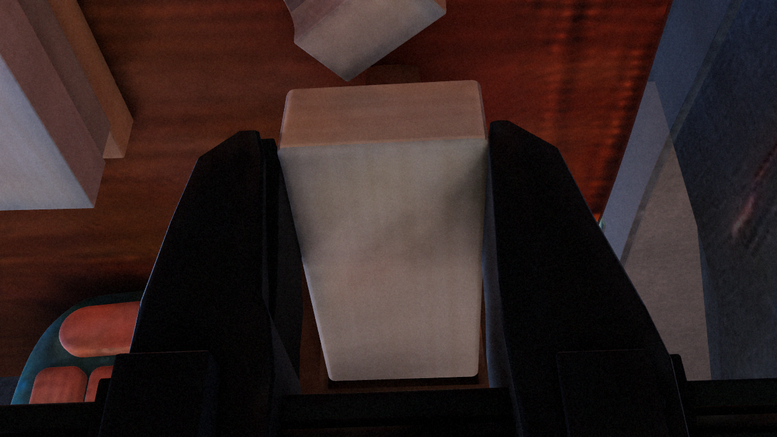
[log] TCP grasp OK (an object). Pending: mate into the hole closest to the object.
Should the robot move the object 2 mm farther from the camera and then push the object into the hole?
Not yet. Tilt the object's tail end 10 deg closer to the camera, pivoting on its leading end. Then make that move, and slide it straight in.
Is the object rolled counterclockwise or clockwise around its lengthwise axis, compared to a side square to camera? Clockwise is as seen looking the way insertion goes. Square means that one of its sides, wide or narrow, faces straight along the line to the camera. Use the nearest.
Clockwise
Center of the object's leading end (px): (402, 349)
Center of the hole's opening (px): (401, 343)
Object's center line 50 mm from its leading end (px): (387, 168)
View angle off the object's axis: 34 deg
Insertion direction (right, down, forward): [0.04, 0.56, 0.83]
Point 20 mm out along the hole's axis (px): (399, 299)
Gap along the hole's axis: 2 mm
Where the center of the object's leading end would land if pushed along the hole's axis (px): (403, 353)
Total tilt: 11 deg
